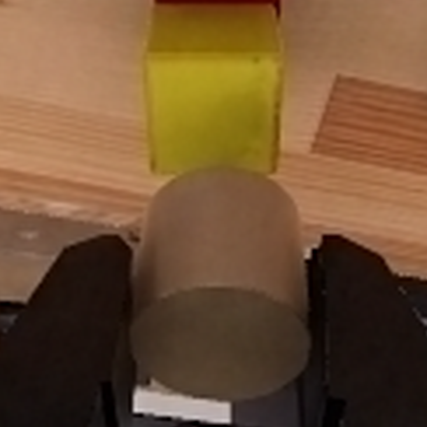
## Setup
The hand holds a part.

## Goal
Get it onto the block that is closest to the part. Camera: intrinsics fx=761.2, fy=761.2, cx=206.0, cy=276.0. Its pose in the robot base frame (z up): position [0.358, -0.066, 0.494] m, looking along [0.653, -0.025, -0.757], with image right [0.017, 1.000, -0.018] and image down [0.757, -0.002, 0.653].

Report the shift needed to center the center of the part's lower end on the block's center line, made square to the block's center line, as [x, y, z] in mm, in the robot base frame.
[-4.0, -2.1, 0.0]
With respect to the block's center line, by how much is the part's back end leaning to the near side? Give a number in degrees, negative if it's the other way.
-4
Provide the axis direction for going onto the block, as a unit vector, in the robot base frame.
[0.00, 0.00, -1.00]
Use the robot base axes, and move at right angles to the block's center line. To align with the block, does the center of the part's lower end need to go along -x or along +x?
-x
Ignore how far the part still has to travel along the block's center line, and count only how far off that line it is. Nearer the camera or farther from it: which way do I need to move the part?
Nearer the camera.
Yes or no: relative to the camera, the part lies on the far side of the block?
Yes
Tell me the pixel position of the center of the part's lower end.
(222, 227)
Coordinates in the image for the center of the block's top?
(212, 121)
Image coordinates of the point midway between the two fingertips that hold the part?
(221, 274)
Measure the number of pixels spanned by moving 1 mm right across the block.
4.7
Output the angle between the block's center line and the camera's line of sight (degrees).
29 degrees
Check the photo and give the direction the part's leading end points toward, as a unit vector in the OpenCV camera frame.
[0.03, -0.71, 0.71]
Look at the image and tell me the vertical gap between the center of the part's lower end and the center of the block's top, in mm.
32.2 mm
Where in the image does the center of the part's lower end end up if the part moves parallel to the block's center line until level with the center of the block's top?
(222, 137)
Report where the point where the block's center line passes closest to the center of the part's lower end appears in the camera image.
(210, 209)
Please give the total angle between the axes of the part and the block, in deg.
4 degrees
